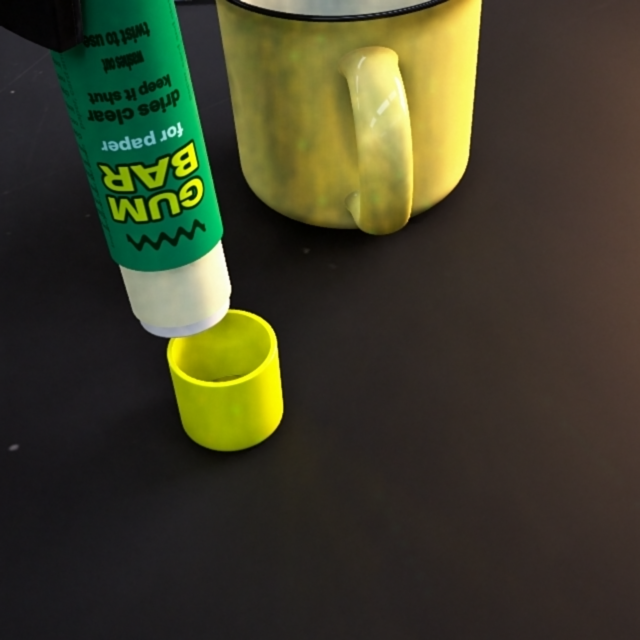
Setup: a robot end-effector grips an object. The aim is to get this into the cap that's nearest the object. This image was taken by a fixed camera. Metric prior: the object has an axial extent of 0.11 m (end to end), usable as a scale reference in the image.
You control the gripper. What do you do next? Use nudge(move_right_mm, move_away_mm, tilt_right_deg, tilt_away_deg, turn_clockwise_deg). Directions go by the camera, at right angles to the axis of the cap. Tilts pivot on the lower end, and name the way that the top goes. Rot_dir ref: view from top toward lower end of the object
nudge(8.2, -3.9, 3, -7, 0)
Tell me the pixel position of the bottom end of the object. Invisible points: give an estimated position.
[185, 311]
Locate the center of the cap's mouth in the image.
[221, 346]
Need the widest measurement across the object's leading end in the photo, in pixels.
91 px
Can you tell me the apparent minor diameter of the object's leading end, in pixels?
52 px
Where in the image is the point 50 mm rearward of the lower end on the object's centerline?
[143, 148]
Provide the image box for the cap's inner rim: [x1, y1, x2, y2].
[172, 313, 271, 381]
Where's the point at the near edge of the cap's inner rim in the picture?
[228, 381]
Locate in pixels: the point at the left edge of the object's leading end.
[140, 320]
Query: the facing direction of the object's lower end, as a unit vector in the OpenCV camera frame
[0.13, 0.79, 0.60]
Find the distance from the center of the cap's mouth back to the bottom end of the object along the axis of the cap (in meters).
0.0118 m
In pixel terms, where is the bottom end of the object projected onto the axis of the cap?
[216, 315]
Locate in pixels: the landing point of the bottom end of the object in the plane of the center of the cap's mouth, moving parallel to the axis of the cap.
[190, 342]
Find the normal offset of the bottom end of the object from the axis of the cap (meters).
0.0091 m
